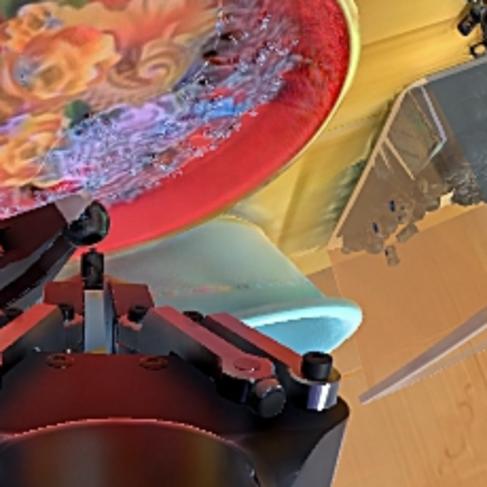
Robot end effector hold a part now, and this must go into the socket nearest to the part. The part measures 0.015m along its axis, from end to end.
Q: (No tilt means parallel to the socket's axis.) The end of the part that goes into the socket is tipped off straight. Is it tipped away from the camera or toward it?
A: toward

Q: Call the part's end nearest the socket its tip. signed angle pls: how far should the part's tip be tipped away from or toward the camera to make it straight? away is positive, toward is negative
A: +14°

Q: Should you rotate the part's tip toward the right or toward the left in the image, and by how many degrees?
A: Toward the left, 17°

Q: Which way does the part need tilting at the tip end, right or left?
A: Left

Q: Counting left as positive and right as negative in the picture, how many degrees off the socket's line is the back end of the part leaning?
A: 17°
